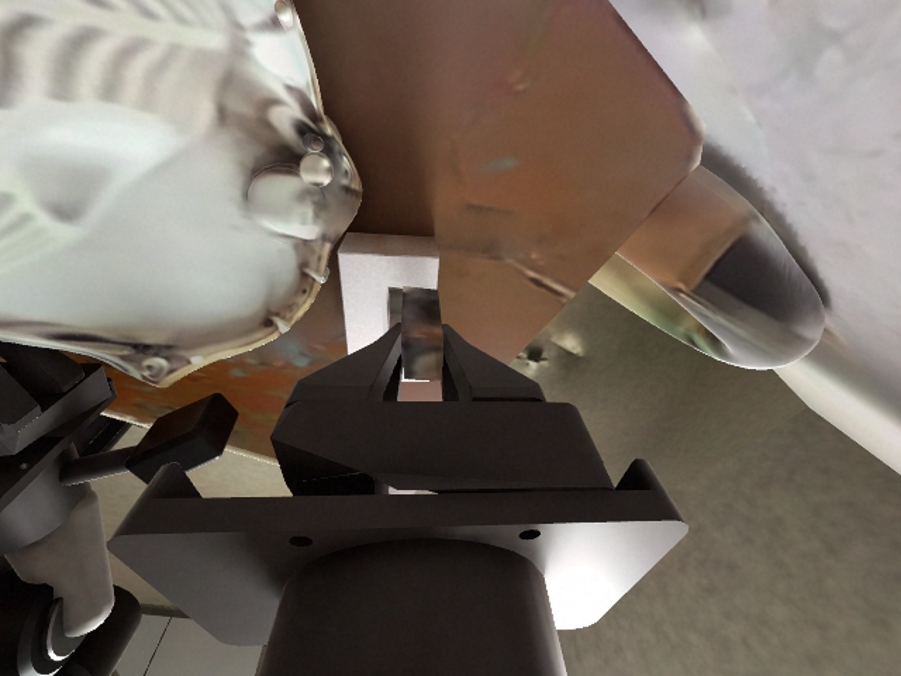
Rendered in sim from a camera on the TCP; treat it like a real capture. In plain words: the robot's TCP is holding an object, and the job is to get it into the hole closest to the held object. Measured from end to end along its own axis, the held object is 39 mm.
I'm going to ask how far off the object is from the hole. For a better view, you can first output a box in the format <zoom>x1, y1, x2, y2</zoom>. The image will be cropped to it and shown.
<zoom>320, 240, 510, 430</zoom>
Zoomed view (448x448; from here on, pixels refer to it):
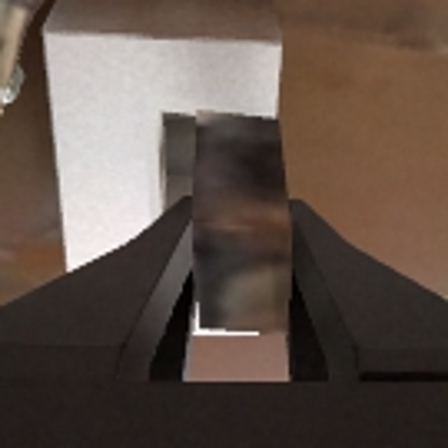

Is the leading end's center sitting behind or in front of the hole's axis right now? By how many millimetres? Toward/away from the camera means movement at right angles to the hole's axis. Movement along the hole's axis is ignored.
8.8 mm in front

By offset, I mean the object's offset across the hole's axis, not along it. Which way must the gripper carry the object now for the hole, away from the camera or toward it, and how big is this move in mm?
Away from the camera, 8.8 mm.

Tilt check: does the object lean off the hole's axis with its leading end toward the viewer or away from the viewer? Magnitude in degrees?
2° away

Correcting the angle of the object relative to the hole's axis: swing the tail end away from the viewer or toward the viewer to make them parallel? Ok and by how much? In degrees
2° away
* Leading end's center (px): (237, 169)
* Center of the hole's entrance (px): (204, 173)
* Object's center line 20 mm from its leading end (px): (240, 216)
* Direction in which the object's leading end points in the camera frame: [-0.11, -0.53, 0.84]
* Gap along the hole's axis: 13.8 mm
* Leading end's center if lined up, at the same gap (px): (204, 204)
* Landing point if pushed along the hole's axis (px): (235, 140)
